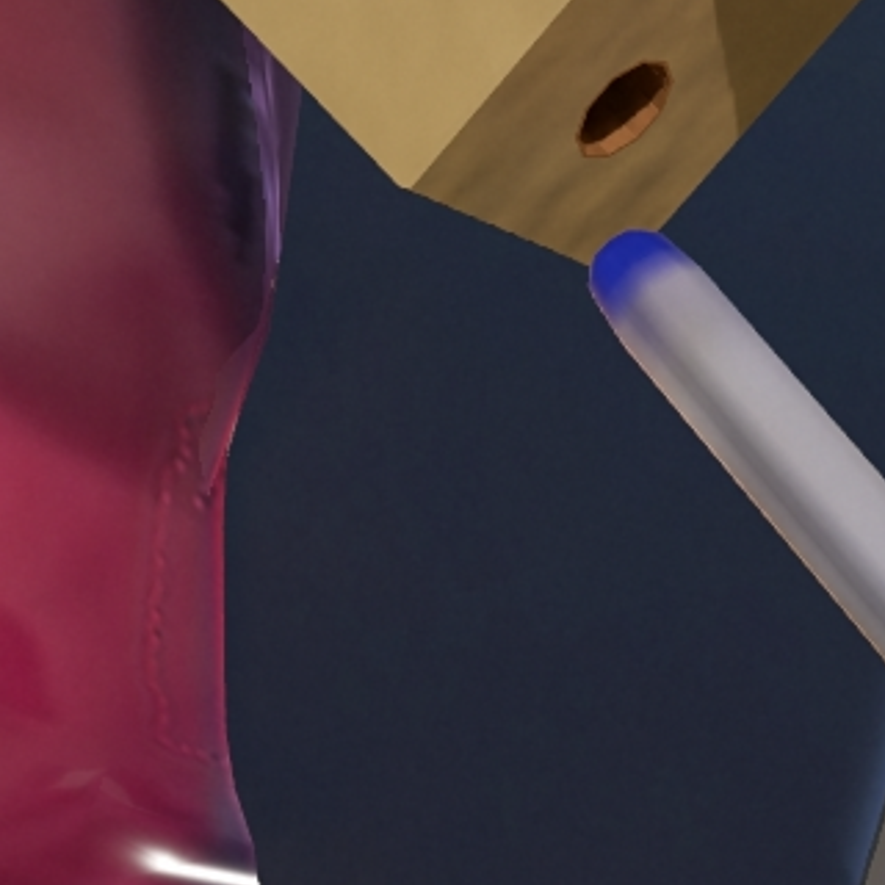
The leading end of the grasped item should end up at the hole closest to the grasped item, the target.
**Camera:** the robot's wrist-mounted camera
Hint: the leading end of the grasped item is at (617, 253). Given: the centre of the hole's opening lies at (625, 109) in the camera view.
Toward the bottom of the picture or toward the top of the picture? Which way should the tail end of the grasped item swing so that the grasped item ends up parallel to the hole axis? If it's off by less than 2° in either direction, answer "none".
Up
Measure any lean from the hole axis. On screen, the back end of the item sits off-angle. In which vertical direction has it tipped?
Down
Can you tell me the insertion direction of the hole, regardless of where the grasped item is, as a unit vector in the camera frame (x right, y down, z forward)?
[-0.68, -0.68, 0.27]
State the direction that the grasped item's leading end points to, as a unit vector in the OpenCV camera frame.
[-0.63, -0.73, 0.27]
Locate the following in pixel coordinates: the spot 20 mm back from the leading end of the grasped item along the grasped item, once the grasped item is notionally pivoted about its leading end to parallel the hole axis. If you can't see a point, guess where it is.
(779, 418)
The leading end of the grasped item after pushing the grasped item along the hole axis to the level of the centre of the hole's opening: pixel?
(547, 183)
